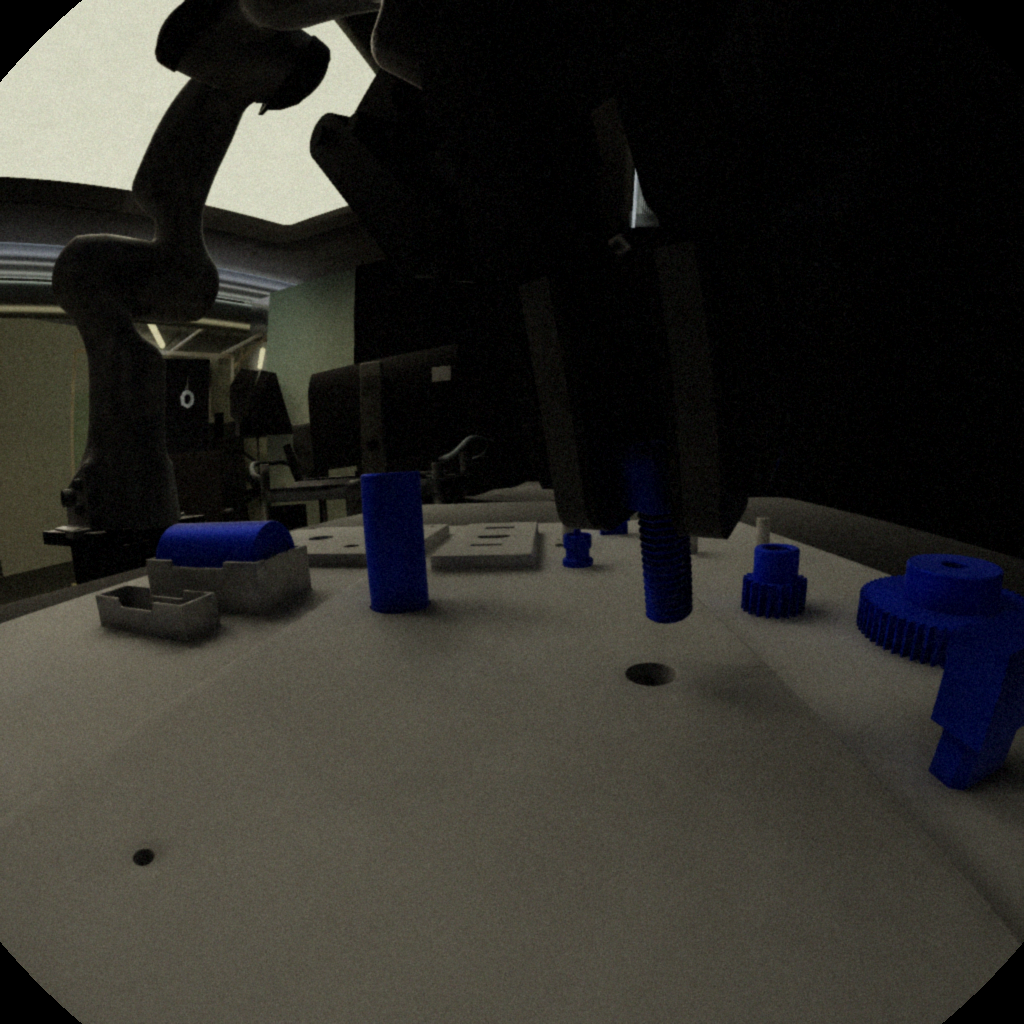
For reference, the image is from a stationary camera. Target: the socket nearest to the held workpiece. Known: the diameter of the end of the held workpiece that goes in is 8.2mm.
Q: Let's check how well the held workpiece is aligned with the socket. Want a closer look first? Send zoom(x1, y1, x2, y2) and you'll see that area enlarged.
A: zoom(490, 440, 820, 770)
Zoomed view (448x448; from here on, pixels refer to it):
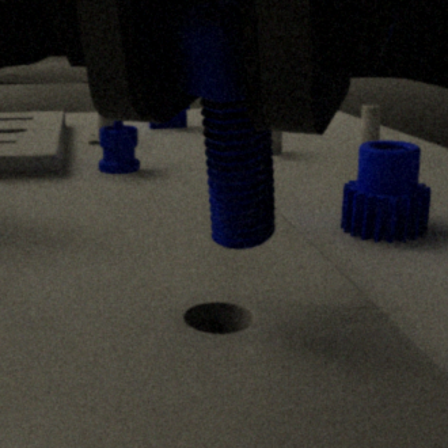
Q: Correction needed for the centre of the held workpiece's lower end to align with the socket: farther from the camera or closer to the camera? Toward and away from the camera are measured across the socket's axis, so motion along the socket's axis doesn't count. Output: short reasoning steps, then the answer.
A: Lower end at [243, 232], socket at [219, 316]
Gap along the axis ≈ 10.8 mm
Pushed straight in, it lands at [238, 309]
Its miss has a component of 8.2 px farther from the camera
Scale that way ≈ 3.3 px/mm
Offset = 8.2 / 3.3 = 2.5 mm
Answer: closer
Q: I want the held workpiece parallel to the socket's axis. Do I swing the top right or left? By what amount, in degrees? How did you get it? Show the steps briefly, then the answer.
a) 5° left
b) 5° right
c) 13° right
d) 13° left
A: Lower end at [243, 232]
20 mm back along its center line: [233, 82]
If it were straight, that would be at [246, 73]
The difference has a component of 13.2 px left
At about 8.36 px/mm, that's 13.2 / 8.36 = 1.6 mm
Its top leans asin(1.6 / 20) = 5° that way, so its lower end points right
Answer: b
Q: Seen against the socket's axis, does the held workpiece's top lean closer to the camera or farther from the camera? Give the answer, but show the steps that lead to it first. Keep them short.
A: If it were straight, the held workpiece would be seen about 71° from end-on
It's seen about 58° from end-on
Its top leans 71 - 58 = 13° closer to the camera, so its lower end points farther from the camera
Answer: closer
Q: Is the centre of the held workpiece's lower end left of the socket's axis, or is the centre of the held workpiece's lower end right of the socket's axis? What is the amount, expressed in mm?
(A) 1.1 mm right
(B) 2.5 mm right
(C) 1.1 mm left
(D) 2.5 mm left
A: B
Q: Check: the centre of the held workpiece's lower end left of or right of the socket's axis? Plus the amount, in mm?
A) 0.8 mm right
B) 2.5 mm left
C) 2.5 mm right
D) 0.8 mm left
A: C
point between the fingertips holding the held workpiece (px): [228, 39]
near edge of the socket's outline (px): [217, 332]
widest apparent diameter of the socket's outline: 68 px
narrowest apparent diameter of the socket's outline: 30 px
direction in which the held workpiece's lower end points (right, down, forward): [0.19, 0.93, 0.30]
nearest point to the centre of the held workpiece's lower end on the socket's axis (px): [223, 238]
